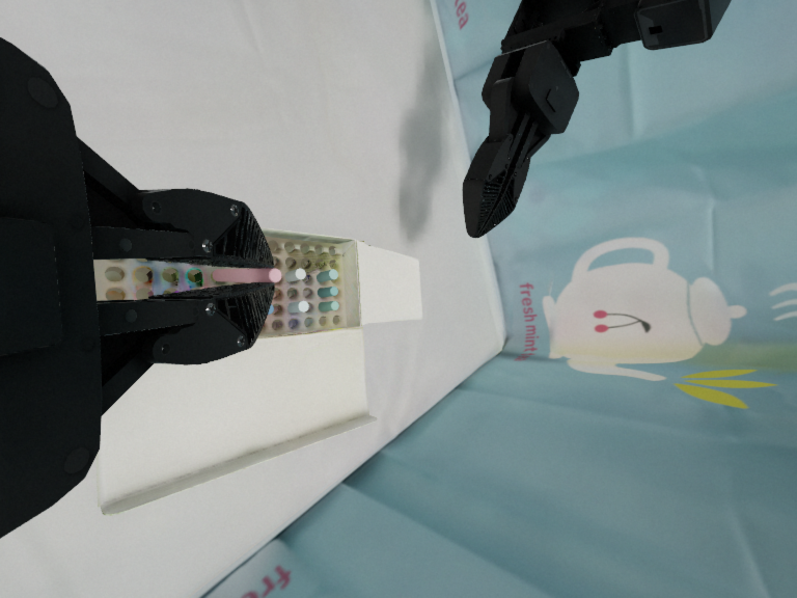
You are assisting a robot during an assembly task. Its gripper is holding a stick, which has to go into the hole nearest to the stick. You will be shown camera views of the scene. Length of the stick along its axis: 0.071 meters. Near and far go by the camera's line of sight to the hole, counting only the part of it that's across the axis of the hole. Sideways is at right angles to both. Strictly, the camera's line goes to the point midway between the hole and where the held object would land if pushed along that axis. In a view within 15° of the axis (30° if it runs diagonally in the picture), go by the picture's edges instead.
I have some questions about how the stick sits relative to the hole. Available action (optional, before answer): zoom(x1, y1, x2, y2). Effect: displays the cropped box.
zoom(170, 220, 280, 330)
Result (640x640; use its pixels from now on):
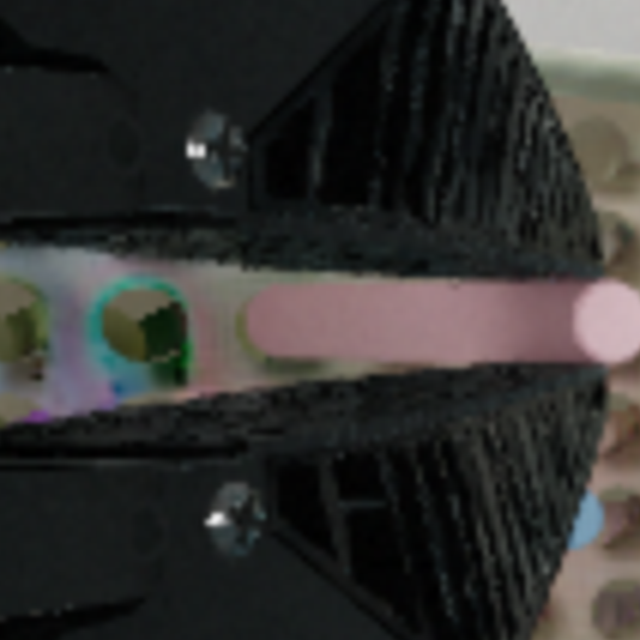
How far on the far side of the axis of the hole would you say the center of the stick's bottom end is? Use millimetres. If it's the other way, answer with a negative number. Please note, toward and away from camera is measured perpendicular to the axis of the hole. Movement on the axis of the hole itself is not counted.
0
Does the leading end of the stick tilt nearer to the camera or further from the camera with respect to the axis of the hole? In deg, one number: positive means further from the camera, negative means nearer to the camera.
-4.3
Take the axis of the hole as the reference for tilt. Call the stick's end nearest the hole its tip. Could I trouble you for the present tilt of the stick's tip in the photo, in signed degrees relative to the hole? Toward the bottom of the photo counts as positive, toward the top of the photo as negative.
-9.1°
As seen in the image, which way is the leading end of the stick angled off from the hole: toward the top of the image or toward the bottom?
top
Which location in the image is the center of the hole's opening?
(275, 327)
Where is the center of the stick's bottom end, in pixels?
(284, 322)
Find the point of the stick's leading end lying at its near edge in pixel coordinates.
(248, 336)
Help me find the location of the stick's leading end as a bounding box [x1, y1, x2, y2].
[245, 285, 321, 358]
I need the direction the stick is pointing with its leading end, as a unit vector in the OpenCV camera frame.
[-0.78, -0.04, 0.62]
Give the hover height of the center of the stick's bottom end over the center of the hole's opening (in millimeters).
5 mm
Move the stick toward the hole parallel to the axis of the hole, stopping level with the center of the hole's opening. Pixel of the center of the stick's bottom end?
(272, 326)
